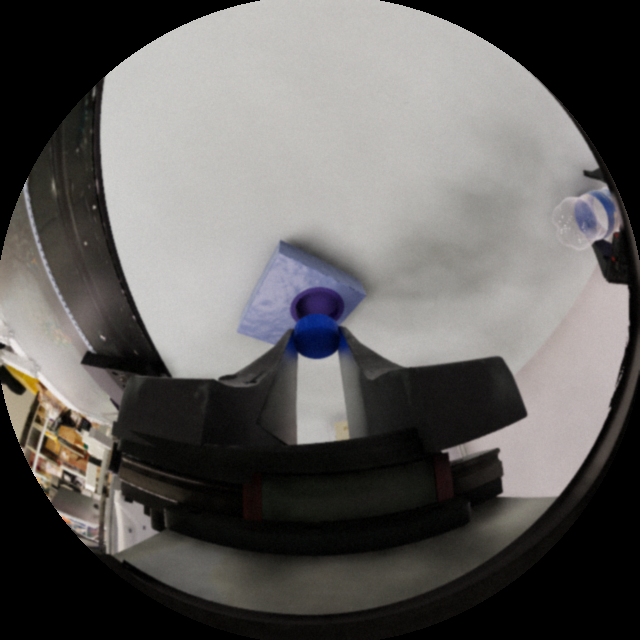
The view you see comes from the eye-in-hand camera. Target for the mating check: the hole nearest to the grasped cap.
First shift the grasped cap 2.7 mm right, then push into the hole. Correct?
No. Tilt the grasped cap's tail end 4° right and 4° farther from the camera, pivoting on its leading end. Then make that move, and push it straight in.

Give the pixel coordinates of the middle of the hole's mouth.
(317, 309)

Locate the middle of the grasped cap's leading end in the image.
(316, 331)

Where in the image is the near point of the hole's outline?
(315, 291)

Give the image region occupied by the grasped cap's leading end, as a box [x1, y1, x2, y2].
[294, 313, 339, 347]

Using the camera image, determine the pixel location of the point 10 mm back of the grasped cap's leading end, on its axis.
(316, 342)

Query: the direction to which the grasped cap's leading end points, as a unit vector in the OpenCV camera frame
[-0.03, -0.63, 0.77]

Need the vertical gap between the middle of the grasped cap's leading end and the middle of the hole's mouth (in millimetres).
22.6

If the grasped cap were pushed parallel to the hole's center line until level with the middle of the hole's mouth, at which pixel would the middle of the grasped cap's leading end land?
(313, 309)
